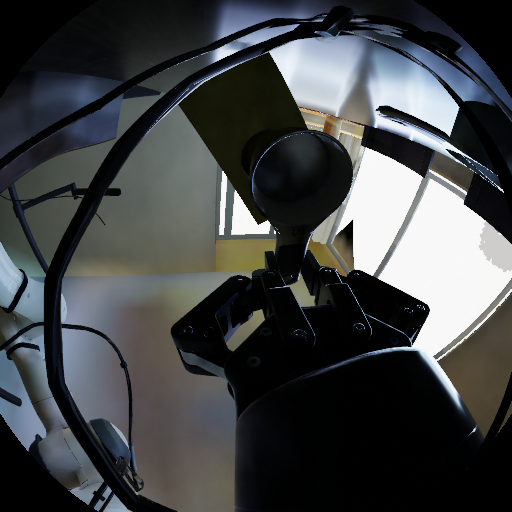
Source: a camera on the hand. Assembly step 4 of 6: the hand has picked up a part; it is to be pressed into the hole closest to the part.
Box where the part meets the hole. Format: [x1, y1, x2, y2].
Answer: [230, 70, 370, 210]
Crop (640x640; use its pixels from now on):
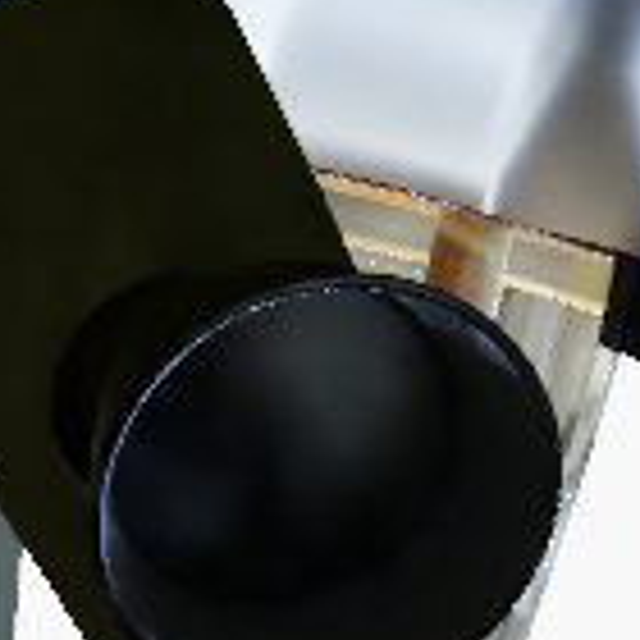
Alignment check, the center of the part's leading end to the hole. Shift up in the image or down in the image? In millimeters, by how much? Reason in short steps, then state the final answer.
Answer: Leading end at x=282, y=440, hole at x=196, y=409
Gap along the axis ≈ 66.3 mm
Pushed straight in, it lands at x=195, y=356
Its miss has a component of 53.1 px up in the image
Scale that way ≈ 4.4 px/mm
Offset = 53.1 / 4.4 = 12.1 mm
=> down, 12.1 mm
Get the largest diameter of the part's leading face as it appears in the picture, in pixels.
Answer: 370 px
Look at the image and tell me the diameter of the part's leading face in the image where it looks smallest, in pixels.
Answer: 331 px
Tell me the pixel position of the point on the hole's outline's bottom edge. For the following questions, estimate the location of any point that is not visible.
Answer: x=191, y=541
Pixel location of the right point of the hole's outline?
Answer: x=335, y=411
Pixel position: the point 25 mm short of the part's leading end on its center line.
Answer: x=335, y=512
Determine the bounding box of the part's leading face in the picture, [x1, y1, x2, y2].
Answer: [94, 258, 455, 598]
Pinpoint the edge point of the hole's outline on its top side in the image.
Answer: x=201, y=268
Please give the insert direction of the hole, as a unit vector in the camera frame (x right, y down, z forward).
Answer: [-0.12, -0.65, 0.75]
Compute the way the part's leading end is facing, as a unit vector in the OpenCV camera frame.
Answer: [-0.13, -0.72, 0.69]
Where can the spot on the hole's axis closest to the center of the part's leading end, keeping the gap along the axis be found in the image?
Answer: x=280, y=513
